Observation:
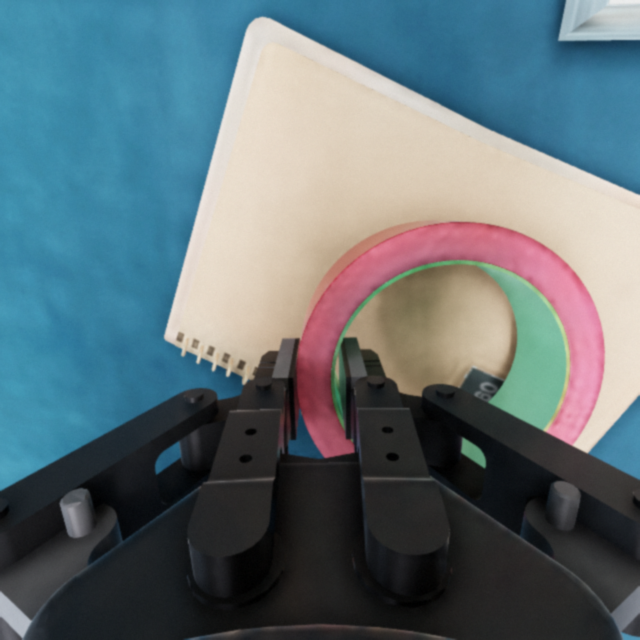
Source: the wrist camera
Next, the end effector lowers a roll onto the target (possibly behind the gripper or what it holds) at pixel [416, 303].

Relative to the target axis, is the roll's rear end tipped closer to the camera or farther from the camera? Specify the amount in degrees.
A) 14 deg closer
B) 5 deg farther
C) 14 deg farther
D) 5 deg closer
D

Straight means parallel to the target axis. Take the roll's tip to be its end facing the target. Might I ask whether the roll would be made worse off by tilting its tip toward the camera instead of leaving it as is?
No

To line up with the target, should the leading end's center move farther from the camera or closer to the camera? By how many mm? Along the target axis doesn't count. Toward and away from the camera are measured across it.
closer, 14 mm

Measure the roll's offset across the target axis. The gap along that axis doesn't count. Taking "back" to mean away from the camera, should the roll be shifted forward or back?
forward
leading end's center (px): x=424, y=346
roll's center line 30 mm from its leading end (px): x=444, y=373
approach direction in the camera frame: [0.17, -0.36, 0.92]
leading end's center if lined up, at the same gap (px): x=418, y=315
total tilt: 12 deg
